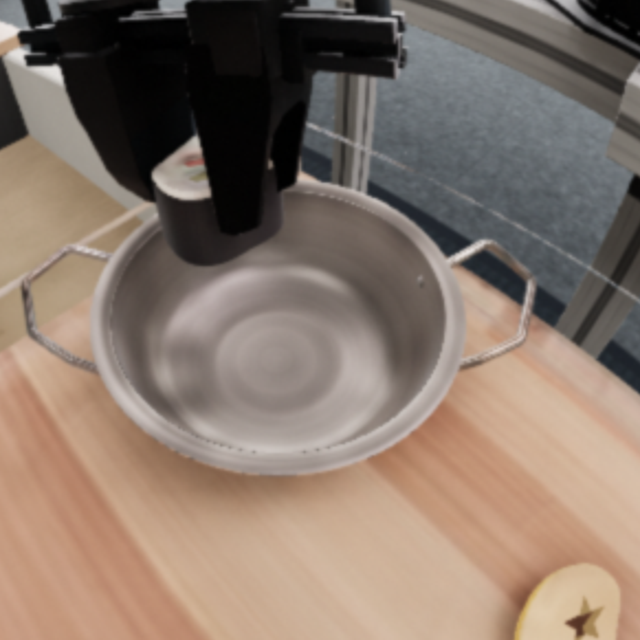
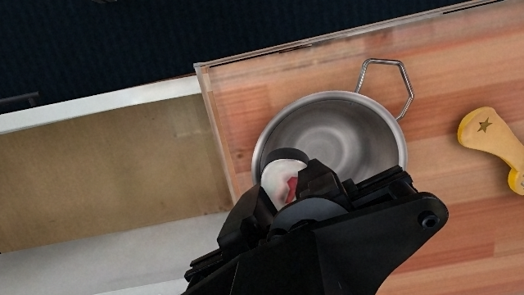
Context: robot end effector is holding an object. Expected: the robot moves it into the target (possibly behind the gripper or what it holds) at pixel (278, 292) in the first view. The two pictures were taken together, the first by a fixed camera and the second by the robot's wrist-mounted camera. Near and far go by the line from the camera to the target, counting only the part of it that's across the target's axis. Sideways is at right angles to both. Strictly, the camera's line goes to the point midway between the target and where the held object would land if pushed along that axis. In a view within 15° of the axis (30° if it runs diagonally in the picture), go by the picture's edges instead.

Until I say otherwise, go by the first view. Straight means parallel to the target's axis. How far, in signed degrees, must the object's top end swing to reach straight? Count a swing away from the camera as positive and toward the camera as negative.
-7°

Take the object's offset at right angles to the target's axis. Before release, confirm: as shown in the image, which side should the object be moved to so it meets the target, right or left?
Right

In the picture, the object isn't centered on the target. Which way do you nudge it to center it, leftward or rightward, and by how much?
Rightward, 13.3 mm

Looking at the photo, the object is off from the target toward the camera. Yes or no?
No

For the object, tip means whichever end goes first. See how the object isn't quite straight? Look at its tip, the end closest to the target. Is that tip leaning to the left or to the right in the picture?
Right

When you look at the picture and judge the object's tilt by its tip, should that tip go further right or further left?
The tip should go further left.
